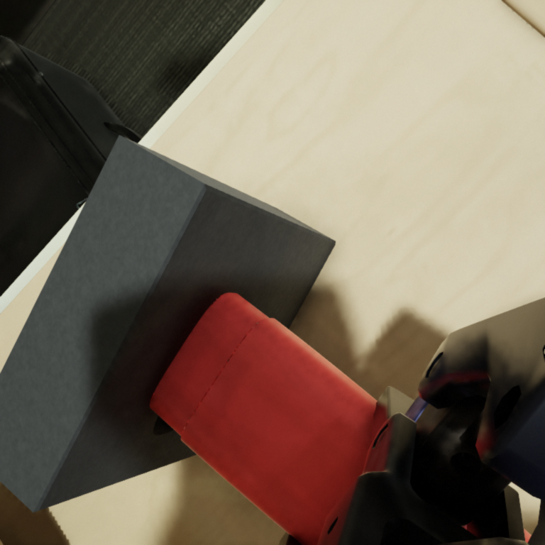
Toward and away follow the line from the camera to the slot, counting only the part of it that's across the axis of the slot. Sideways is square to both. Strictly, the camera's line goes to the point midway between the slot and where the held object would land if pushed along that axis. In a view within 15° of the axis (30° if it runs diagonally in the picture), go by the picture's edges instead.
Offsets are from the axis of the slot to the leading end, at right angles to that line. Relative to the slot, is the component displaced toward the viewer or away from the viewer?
Toward the viewer

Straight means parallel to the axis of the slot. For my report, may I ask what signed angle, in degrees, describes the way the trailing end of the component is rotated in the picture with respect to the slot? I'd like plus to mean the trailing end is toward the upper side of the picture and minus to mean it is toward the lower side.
-4°

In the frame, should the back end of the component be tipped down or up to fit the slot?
up

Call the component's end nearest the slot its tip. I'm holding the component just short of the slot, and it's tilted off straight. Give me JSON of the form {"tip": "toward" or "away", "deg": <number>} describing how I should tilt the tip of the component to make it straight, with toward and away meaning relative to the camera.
{"tip": "away", "deg": 4}

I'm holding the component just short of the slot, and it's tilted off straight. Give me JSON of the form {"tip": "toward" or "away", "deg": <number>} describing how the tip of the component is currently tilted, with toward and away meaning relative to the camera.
{"tip": "toward", "deg": 4}

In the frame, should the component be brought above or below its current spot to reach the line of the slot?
Below
